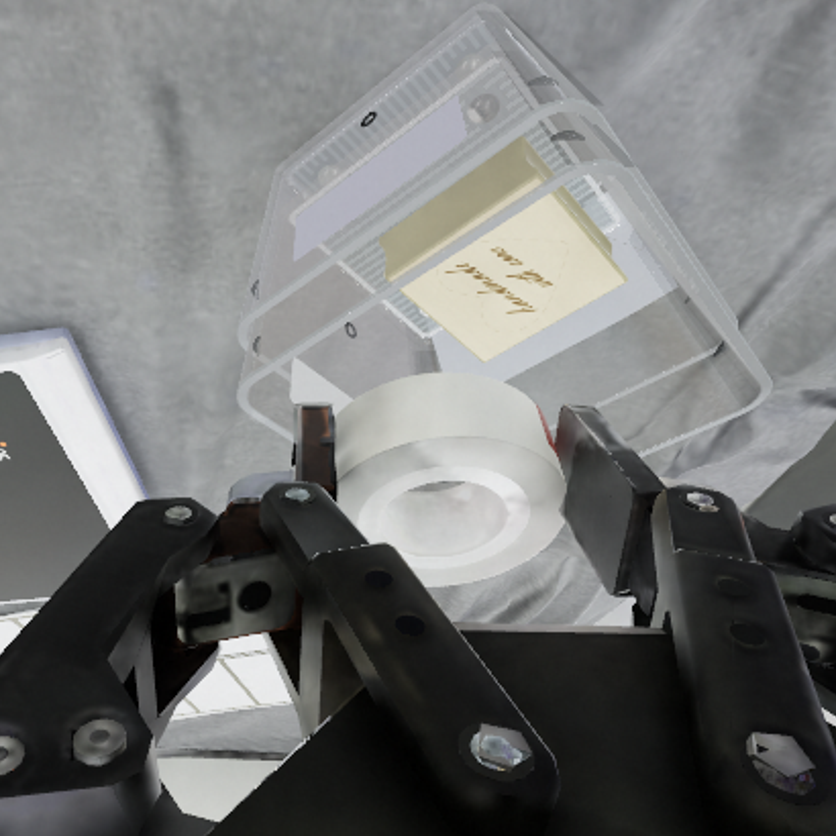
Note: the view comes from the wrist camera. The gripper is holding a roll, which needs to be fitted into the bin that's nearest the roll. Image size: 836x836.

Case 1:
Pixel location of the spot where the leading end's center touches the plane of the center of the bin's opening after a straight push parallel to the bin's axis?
(421, 401)
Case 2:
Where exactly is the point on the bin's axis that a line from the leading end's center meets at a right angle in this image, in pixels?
(521, 449)
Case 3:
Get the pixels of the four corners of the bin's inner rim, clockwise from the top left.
(233, 396), (604, 157), (770, 397), (449, 535)
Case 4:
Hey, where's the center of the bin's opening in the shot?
(506, 397)
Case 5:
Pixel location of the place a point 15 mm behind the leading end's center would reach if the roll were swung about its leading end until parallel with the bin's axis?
(441, 509)
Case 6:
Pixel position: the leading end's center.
(431, 454)
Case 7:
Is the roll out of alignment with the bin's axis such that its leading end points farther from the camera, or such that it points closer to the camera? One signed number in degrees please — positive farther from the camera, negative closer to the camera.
6
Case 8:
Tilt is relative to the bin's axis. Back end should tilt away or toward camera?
away
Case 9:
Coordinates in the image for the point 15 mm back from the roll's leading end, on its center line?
(440, 505)
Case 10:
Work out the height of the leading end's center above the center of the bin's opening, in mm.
16.1 mm
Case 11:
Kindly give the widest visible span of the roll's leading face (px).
234 px
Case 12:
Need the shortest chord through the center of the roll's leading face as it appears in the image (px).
149 px
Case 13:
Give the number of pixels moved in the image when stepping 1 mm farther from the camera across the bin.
2.5
